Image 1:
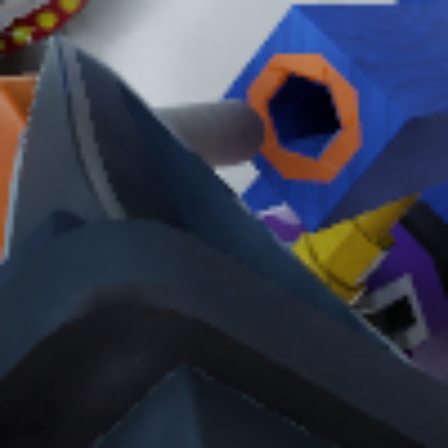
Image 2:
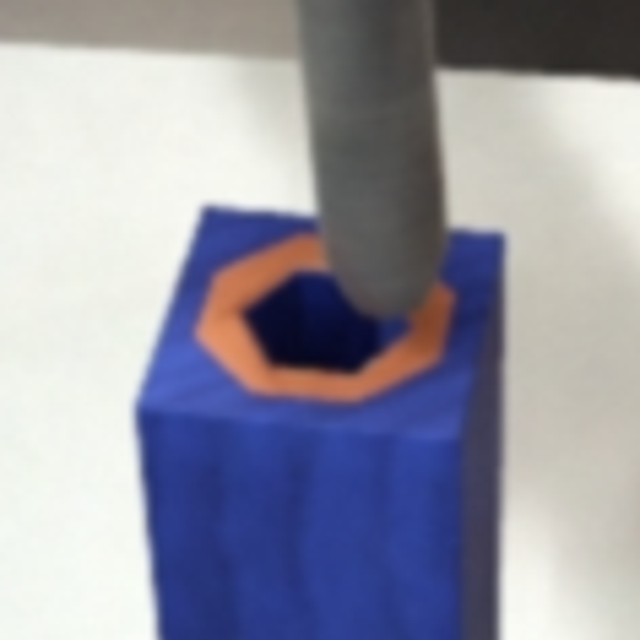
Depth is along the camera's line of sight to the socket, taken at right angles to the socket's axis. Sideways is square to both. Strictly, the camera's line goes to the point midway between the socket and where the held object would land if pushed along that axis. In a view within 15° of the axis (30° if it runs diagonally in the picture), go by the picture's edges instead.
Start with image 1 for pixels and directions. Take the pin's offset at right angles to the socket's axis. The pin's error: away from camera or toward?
Away from the camera.

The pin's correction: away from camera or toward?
Toward the camera.

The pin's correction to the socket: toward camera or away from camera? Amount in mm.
Toward camera, 7.0 mm.

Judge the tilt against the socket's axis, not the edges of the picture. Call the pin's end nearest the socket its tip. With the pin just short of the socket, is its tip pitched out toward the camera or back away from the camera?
Back away from the camera

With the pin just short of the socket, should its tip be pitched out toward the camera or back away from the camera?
Out toward the camera

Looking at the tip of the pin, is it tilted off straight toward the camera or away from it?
Away
